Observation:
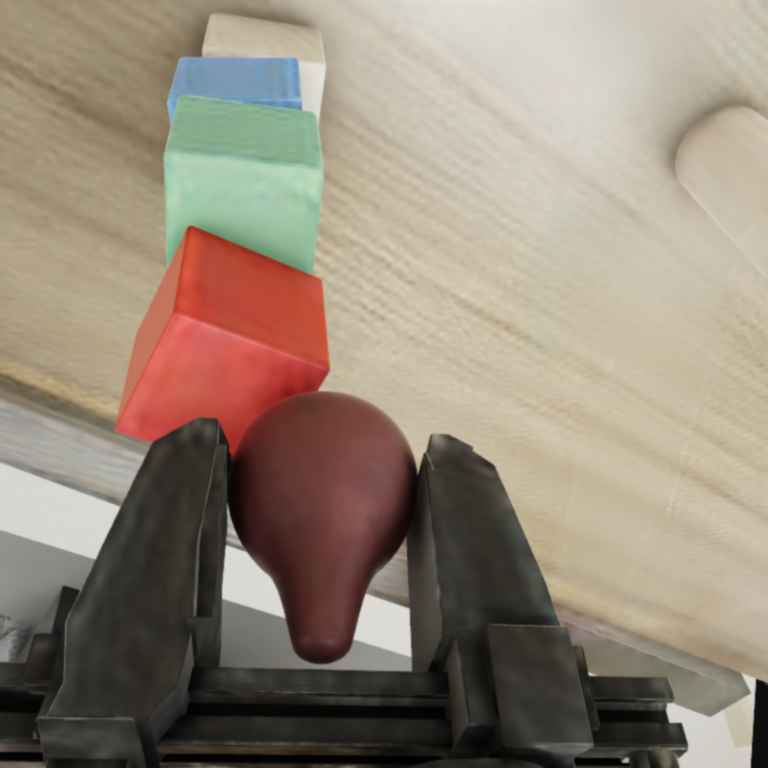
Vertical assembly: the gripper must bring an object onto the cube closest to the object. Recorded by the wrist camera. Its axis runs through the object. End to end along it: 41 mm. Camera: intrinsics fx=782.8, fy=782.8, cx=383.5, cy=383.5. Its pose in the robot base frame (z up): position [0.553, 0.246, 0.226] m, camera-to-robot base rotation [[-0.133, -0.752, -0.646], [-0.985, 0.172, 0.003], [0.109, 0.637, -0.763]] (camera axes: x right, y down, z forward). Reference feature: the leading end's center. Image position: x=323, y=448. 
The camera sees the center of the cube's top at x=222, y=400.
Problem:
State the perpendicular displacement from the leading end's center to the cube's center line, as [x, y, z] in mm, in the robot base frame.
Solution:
[10.1, 16.1, 0.0]
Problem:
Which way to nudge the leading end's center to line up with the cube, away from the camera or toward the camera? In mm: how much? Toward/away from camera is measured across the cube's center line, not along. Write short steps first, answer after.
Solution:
Leading end at x=323, y=448, cube at x=222, y=400
Gap along the axis ≈ 6.1 mm
Pushed straight on, it lands at x=321, y=425
Its miss has a component of 25.8 px away from the camera
Scale that way ≈ 4.11 px/mm
Offset = 25.8 / 4.11 = 6.3 mm
=> Toward, 6.3 mm
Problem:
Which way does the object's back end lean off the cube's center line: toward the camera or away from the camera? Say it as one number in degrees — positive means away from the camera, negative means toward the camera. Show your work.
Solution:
Leading end at x=323, y=448
30 mm back along its center line: x=322, y=590
If it were straight, that would be at x=333, y=588
The difference has a component of 2.5 px away from the camera
At about 4.03 px/mm, that's 2.5 / 4.03 = 0.6 mm
Its back end leans asin(0.6 / 30) = 1° that way, so its leading end points toward the camera
=> 1
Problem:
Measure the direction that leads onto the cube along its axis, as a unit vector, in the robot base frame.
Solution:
[0.00, 0.00, -1.00]
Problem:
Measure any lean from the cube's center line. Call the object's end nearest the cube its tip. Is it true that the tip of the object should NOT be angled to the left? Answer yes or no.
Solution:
no
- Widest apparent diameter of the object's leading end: 164 px
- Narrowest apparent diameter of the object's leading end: 115 px
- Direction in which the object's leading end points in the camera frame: [-0.05, -0.65, 0.76]
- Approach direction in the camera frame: [-0.11, -0.64, 0.76]
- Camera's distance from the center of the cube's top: 14.2 cm
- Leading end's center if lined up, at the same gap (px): x=220, y=423
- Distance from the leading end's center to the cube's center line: 19.0 mm
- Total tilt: 3°
